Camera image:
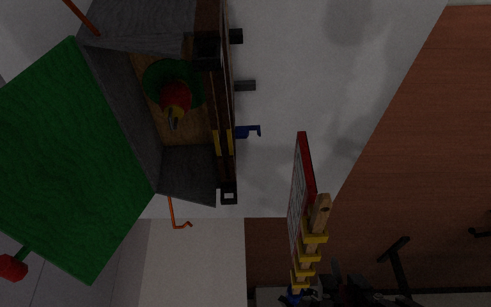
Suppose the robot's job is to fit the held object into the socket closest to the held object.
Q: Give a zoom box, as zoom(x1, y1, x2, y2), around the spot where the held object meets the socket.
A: zoom(270, 150, 420, 300)
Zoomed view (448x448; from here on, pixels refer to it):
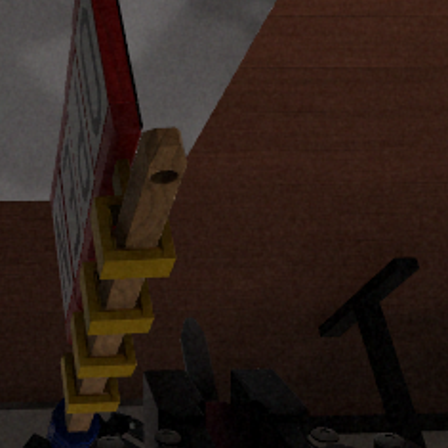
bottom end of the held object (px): (189, 318)
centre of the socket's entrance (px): (163, 177)
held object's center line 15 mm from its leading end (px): (203, 391)
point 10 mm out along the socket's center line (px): (172, 217)
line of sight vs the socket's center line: 64 deg
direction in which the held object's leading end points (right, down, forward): [0.00, -0.75, 0.67]
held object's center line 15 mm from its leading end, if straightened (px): (204, 393)
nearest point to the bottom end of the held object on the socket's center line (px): (193, 323)
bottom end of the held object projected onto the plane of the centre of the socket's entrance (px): (159, 171)
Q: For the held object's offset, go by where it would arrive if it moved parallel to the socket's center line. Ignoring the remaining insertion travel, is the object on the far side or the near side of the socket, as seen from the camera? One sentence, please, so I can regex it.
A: It is on the near side.
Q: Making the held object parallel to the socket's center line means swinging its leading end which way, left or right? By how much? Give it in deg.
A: 1 deg left
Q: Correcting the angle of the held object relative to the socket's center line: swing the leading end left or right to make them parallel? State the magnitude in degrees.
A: 1 deg left
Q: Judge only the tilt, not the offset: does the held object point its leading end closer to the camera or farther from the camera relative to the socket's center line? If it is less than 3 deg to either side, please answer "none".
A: farther
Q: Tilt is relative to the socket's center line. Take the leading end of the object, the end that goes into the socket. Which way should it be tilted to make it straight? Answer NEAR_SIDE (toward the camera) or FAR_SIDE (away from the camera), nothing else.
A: NEAR_SIDE
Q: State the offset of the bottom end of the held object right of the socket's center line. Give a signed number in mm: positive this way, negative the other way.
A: -0.7
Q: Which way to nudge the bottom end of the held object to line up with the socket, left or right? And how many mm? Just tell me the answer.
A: 0.7 mm right
